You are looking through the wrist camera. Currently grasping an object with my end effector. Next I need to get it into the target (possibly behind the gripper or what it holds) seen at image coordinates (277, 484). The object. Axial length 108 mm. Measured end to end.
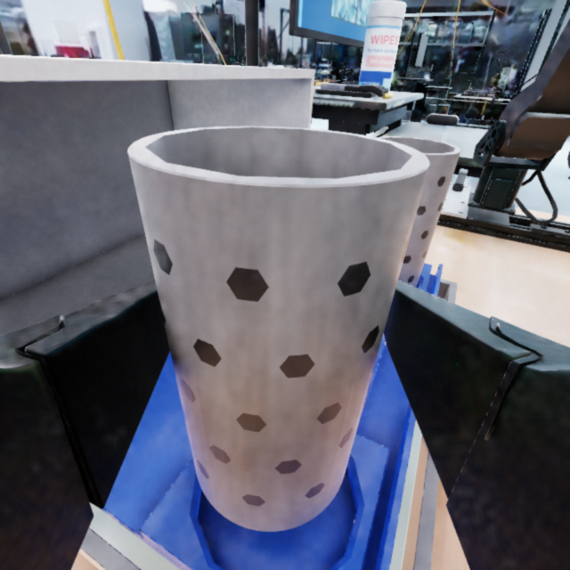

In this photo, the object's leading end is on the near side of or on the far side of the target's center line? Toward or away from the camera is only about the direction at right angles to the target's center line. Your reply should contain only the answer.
Far side

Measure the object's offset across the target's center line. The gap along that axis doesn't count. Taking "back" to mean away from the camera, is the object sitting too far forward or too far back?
too far back

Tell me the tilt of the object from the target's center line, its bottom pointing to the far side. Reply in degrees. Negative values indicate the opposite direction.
-1

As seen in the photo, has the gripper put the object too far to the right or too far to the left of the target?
It has put it too far to the left.

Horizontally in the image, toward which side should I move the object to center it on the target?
The right.

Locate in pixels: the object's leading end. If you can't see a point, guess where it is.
(271, 443)

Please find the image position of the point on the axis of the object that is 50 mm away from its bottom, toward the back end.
(274, 350)

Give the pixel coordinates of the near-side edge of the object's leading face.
(266, 532)

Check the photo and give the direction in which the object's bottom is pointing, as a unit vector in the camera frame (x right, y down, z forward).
[-0.04, 0.84, 0.54]

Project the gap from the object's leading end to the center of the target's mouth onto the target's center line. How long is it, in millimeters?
16.3 mm

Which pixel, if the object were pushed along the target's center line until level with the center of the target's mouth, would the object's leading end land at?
(271, 464)
